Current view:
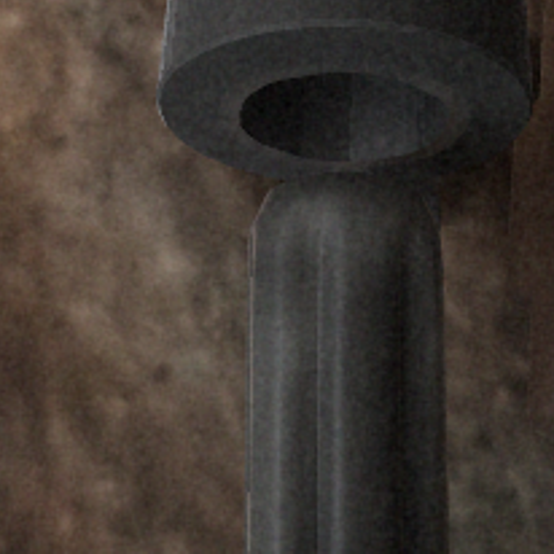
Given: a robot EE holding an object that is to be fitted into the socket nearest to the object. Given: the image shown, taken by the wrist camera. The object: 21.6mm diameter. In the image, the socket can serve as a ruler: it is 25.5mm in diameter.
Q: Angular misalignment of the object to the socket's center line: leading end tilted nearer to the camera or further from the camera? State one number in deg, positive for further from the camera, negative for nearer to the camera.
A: 1
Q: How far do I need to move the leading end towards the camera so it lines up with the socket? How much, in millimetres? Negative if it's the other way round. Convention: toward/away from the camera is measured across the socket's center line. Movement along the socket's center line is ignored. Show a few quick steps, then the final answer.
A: Leading end at [343, 185], socket at [343, 122]
Gap along the axis ≈ 9.2 mm
Pushed straight in, it lands at [345, 113]
Its miss has a component of 9.3 px nearer to the camera
Scale that way ≈ 3.53 px/mm
Offset = 9.3 / 3.53 = 2.6 mm
So: -2.6
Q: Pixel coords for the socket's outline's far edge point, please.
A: [342, 161]
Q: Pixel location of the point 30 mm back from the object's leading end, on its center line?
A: [345, 464]
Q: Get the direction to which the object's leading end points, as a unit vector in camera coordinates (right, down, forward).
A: [0.00, -0.92, 0.38]
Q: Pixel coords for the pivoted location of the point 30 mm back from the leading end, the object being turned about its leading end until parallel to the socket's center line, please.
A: [338, 464]
